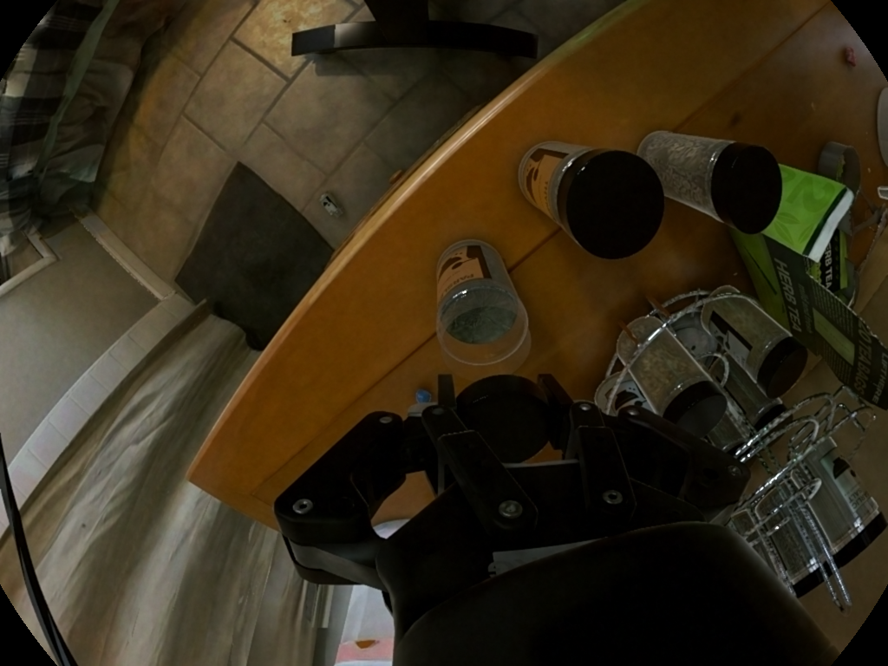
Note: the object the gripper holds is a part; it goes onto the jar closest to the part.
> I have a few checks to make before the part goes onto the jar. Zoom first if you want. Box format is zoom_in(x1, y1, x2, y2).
zoom_in(350, 270, 590, 510)
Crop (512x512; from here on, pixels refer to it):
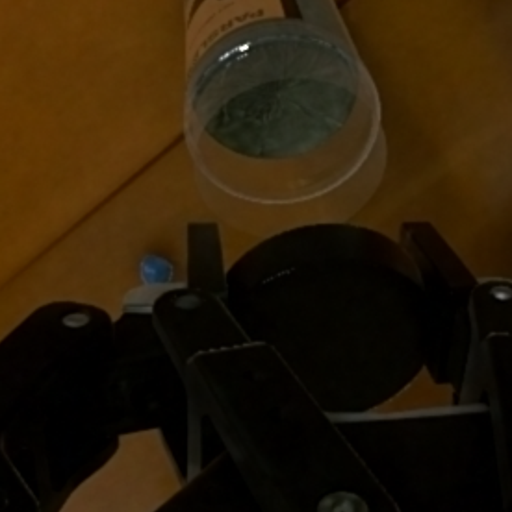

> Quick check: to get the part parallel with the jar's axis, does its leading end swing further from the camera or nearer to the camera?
Nearer

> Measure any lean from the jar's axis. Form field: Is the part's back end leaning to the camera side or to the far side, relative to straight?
The back end leans 5° to the camera side.

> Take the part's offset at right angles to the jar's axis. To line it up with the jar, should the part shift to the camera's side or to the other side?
the camera's side

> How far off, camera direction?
27 mm too far from the camera.

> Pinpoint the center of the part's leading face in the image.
(319, 310)

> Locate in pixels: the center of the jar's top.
(283, 127)

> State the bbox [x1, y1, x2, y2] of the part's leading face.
[213, 222, 422, 383]

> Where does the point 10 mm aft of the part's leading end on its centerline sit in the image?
(325, 342)

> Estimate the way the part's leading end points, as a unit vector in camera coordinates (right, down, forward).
[0.00, -0.46, 0.89]

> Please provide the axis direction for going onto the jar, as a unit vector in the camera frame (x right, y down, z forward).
[-0.02, -0.53, 0.85]

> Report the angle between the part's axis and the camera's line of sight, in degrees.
42 degrees

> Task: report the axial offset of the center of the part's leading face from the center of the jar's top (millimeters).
30 mm

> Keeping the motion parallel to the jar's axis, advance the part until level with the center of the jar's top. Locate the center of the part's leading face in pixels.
(301, 220)

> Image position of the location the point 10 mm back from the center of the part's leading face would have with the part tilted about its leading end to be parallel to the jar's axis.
(325, 345)
